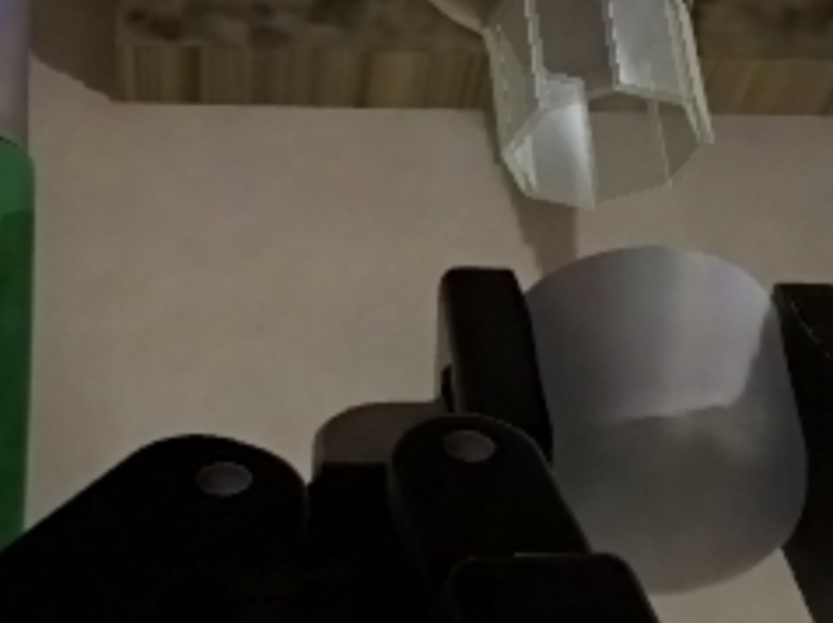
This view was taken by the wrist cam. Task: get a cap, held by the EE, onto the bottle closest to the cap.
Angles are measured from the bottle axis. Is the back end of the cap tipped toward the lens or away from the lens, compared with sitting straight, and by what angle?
Toward the lens, 15°
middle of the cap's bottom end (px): [637, 348]
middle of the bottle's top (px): [606, 150]
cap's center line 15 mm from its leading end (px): [654, 462]
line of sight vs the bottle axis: 54°
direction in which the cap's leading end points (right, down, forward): [0.01, -0.70, 0.71]
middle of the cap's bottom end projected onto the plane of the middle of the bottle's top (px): [606, 140]
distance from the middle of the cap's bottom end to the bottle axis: 1.8 mm
